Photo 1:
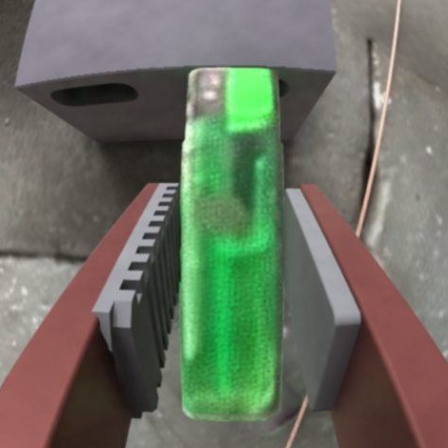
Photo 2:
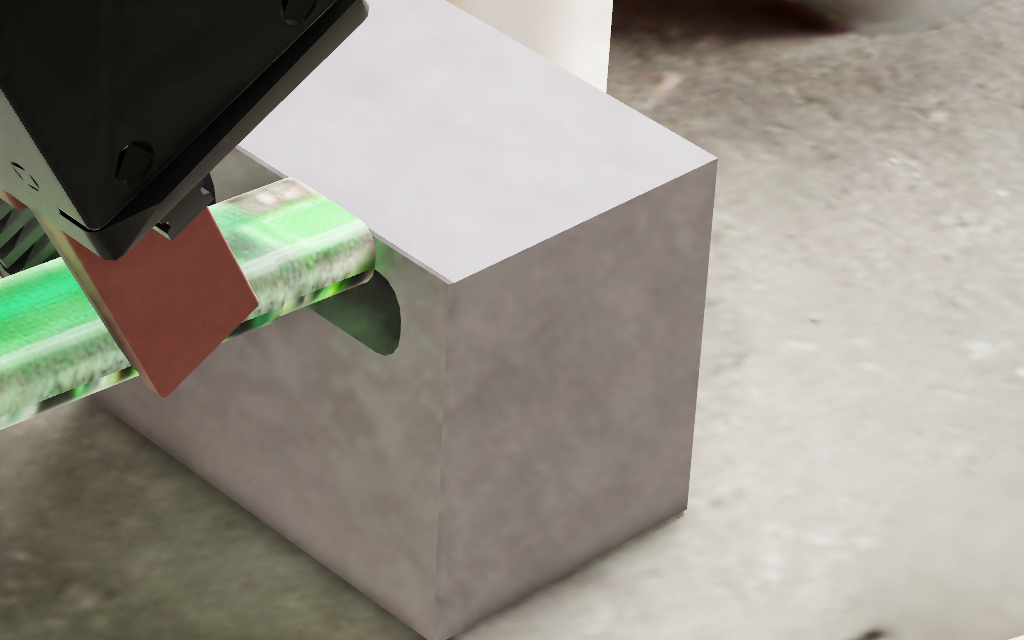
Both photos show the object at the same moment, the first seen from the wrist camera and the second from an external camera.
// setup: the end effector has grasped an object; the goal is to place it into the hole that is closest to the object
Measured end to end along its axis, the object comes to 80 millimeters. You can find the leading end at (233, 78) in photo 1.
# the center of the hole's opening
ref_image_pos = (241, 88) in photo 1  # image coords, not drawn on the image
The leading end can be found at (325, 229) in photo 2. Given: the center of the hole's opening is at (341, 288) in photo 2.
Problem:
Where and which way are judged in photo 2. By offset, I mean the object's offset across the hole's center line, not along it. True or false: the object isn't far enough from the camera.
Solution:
True

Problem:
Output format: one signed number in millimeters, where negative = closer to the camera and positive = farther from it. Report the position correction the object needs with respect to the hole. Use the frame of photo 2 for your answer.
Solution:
5

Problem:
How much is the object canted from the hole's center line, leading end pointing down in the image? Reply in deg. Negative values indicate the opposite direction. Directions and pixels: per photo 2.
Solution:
3

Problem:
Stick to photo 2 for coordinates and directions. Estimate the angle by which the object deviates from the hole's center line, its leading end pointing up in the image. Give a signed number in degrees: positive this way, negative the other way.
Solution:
-3

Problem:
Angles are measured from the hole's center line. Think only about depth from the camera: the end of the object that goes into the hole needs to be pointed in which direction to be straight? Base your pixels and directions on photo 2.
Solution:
Toward the camera

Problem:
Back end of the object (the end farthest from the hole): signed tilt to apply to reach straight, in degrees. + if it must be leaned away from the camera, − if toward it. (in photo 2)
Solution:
2°
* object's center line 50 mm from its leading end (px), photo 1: (231, 287)
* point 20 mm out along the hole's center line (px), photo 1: (240, 158)
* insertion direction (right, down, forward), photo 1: [0.00, -1.00, -0.03]
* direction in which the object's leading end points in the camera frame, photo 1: [0.00, -1.00, 0.04]
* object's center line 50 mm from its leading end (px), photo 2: (52, 333)
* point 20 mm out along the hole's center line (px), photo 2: (236, 337)
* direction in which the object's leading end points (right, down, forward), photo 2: [0.73, -0.30, 0.62]
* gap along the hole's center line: 1 mm
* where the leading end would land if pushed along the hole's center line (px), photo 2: (333, 226)
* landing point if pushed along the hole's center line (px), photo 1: (233, 72)

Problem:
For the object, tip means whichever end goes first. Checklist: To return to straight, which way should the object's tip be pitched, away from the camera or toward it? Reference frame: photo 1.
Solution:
The tip should be pitched 4° toward the camera.

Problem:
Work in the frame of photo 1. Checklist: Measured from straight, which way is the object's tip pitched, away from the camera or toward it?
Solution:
The tip is pitched 4° away from the camera.

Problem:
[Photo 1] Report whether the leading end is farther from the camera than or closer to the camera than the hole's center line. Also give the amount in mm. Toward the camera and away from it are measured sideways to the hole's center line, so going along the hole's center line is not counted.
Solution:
closer, 10 mm

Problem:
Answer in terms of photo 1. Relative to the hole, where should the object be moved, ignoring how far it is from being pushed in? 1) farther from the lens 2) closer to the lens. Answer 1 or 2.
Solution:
1
